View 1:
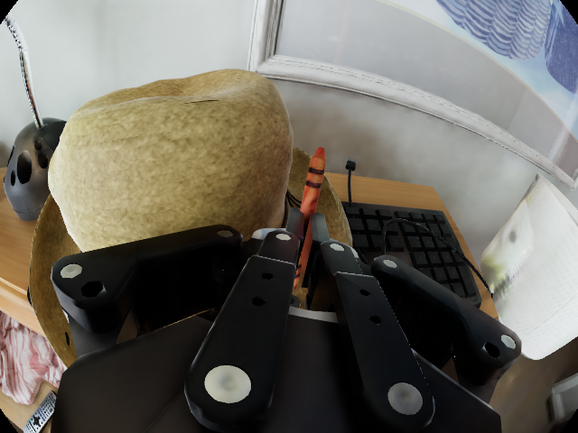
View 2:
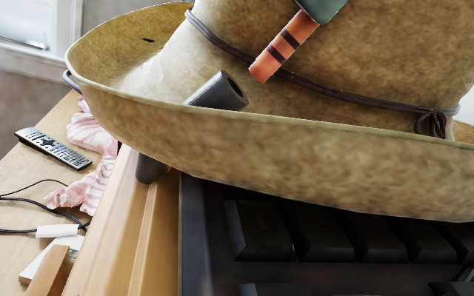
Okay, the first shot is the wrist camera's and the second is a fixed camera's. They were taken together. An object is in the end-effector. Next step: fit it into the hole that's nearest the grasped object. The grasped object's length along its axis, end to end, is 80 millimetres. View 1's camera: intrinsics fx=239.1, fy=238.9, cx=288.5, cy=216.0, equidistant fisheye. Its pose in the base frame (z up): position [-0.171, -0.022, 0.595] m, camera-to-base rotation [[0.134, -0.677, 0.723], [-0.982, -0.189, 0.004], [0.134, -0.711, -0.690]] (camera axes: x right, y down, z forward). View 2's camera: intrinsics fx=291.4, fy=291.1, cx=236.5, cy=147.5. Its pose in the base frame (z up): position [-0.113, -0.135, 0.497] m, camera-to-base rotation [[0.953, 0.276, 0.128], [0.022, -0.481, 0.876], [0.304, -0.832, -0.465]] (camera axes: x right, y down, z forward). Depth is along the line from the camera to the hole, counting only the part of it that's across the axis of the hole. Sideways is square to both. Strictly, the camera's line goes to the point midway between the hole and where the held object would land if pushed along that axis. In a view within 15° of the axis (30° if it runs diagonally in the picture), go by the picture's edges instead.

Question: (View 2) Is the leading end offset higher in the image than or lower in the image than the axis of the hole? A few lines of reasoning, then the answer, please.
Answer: Leading end at (255, 76), hole at (235, 87)
Gap along the axis ≈ 8.2 mm
Pushed straight in, it lands at (238, 90)
Its miss has a component of 4.3 px down in the image
Scale that way ≈ 2.73 px/mm
Offset = 4.3 / 2.73 = 1.6 mm
Answer: Lower
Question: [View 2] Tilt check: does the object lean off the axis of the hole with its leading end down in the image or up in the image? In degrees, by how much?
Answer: Down, 8°
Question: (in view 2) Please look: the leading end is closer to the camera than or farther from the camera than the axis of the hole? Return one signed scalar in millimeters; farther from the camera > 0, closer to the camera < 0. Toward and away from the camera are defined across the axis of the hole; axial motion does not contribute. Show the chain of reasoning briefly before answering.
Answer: View 2: leading end at (255, 76), hole at (235, 87)
View 1: leading end at (290, 286), hole at (287, 299)
Let g be the gap along the axis, d the offset away from view 2's camera, and s the offset downward in view 2
s ≈ 1.6 mm
In view 2 it looks 8.1 mm out along the axis: 0.98 g + 0.21 d = 8.1
In view 1 it looks -0.1 mm across the axis (right is positive): -0.99 d + 0.15 s = -0.1
Solving: g = 8.2 mm, d = 0.3 mm
Answer: 0.3
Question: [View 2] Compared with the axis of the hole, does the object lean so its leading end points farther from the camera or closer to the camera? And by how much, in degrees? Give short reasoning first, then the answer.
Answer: If it were straight, the object would be seen about 82° from end-on
It's seen about 80° from end-on
Its rear end leans 82 - 80 = 2° closer to the camera, so its leading end points farther from the camera
Answer: Farther, 2°
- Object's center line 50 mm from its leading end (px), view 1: (308, 206)
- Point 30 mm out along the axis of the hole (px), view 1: (297, 254)
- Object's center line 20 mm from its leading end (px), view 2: (296, 32)
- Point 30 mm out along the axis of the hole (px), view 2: (303, 31)
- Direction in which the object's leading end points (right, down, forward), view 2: [-0.66, 0.65, 0.38]
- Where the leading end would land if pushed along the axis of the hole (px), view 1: (287, 298)
